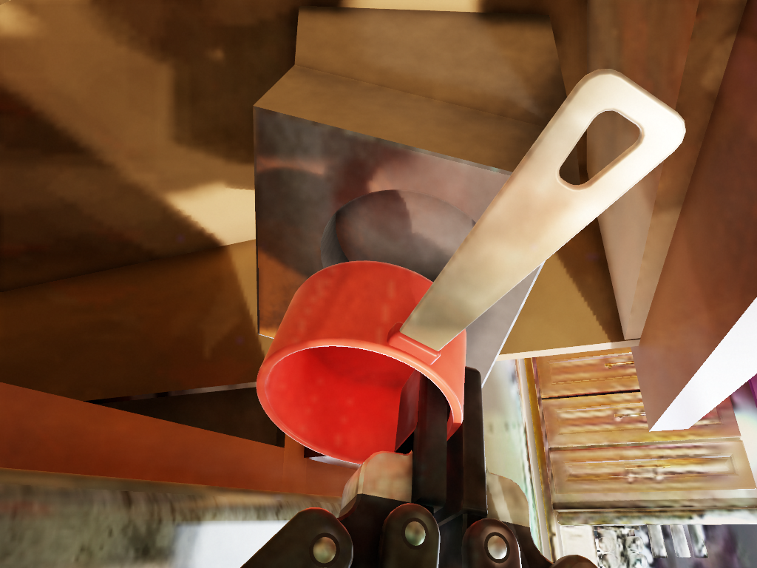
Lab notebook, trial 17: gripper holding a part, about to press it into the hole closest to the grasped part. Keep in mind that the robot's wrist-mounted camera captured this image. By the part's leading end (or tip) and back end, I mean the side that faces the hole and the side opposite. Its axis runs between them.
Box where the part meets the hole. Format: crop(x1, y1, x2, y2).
crop(230, 110, 580, 460)
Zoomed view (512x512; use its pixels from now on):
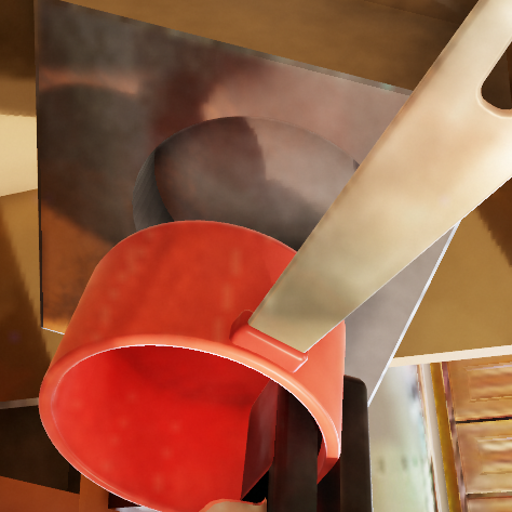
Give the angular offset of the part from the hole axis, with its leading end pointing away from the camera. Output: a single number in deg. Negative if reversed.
+1
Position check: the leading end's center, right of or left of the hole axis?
Left
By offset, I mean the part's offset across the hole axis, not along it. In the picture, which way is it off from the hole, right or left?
left
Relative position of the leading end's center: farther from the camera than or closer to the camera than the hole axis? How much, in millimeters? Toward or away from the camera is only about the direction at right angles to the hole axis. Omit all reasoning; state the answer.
Farther, 4.6 mm
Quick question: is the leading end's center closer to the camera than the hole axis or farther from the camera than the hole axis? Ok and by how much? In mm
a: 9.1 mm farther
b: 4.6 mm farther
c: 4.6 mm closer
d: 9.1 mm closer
b
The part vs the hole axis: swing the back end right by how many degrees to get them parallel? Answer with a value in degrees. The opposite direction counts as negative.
-3
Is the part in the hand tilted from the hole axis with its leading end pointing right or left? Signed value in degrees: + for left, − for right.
+3
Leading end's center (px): [216, 312]
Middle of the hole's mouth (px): [257, 230]
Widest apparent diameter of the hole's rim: 263 px
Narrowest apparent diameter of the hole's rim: 199 px
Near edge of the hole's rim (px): [291, 123]
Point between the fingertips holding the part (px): [306, 391]
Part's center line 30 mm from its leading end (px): [186, 436]
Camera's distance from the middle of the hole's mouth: 16.6 cm
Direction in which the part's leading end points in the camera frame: [0.17, -0.66, 0.73]
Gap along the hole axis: 22.6 mm
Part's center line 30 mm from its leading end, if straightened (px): [176, 435]
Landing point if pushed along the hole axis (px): [239, 241]
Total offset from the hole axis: 5.4 mm
